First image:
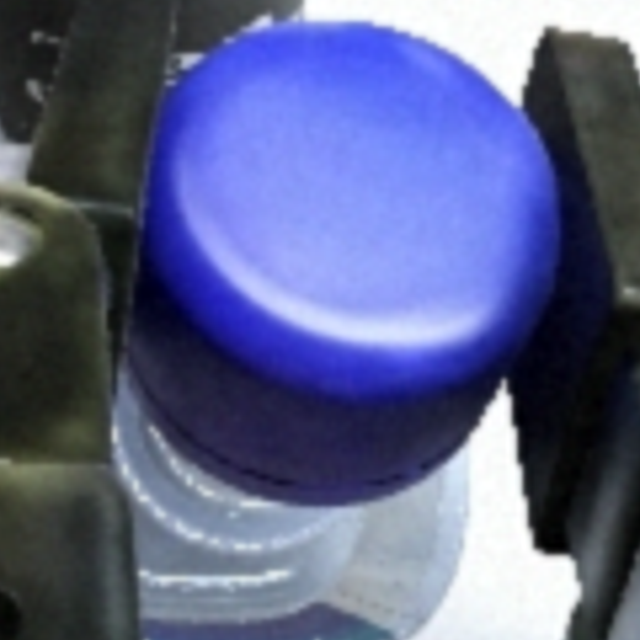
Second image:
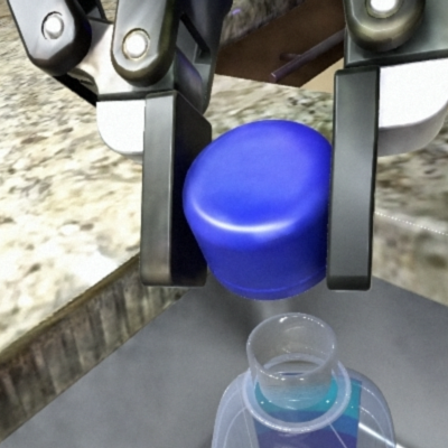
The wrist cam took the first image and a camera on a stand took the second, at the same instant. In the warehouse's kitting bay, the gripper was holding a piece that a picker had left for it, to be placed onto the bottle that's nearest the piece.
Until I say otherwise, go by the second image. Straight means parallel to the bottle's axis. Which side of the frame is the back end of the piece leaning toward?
Left
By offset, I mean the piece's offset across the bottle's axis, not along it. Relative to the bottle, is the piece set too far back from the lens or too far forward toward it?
Too far forward toward the lens, 2.2 mm.
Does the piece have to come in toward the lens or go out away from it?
out
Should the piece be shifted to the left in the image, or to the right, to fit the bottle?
It should be shifted to the right.
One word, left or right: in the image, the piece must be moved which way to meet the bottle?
right
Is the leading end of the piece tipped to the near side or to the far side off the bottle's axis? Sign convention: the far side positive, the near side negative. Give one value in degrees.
18
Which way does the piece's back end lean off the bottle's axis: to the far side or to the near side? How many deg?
near side, 18 degrees
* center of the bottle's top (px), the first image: [258, 388]
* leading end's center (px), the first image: [308, 317]
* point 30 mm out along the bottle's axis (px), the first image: [282, 358]
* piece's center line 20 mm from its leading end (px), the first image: [351, 192]
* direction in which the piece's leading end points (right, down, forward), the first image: [-0.11, 0.55, 0.83]
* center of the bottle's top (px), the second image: [291, 344]
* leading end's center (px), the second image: [273, 239]
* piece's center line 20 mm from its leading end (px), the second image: [256, 179]
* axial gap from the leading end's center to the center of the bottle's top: 38.4 mm
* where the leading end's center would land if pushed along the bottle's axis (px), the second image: [285, 351]
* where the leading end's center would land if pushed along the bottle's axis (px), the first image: [273, 365]
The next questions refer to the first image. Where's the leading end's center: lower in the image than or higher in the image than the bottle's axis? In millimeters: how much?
higher, 2.4 mm
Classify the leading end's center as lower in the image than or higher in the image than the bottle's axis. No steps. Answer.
higher
